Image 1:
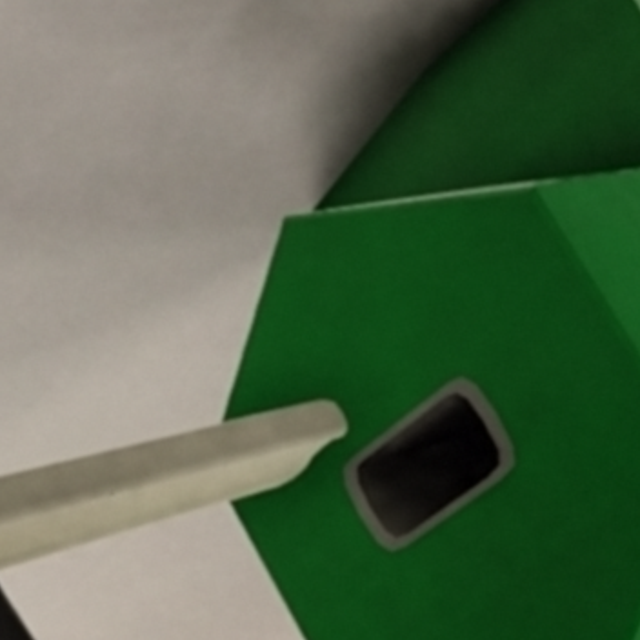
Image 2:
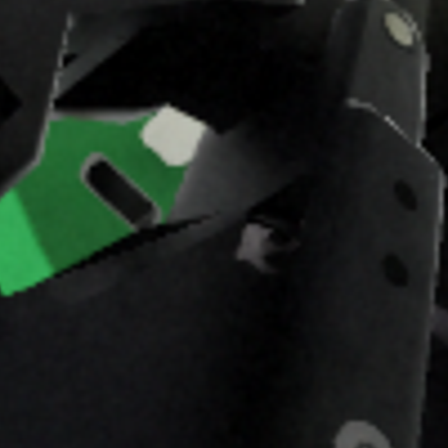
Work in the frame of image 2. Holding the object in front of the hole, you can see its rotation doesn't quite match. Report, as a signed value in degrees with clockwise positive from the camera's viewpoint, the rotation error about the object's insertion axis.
-2 degrees
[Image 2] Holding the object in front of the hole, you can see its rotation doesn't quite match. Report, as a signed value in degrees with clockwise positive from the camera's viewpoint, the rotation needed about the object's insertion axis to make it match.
+2 degrees
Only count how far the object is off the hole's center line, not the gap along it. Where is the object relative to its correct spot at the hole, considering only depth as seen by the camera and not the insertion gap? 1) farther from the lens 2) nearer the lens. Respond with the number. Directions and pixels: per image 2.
1
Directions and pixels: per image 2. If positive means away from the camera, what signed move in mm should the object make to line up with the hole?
-5.4 mm
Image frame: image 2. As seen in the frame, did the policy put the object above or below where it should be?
Above
